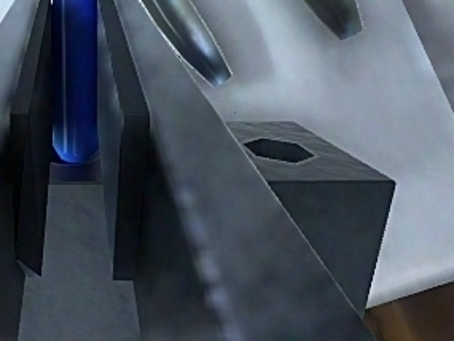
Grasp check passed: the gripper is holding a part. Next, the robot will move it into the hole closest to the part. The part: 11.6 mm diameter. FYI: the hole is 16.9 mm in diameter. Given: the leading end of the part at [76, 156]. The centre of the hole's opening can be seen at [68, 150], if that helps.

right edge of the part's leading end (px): [96, 155]
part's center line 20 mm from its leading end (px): [76, 76]
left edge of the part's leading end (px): [56, 156]
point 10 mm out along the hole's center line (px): [68, 113]
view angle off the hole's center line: 67°
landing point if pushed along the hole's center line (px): [76, 159]
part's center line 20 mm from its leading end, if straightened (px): [76, 75]
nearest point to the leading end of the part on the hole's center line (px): [68, 147]

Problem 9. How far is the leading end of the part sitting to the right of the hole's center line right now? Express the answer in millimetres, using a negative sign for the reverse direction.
2.1

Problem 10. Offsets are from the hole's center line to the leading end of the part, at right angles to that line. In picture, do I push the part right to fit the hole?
No

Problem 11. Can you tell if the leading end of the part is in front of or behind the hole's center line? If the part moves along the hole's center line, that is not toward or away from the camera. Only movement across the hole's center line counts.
in front
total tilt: 1°
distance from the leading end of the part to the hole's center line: 5.8 mm
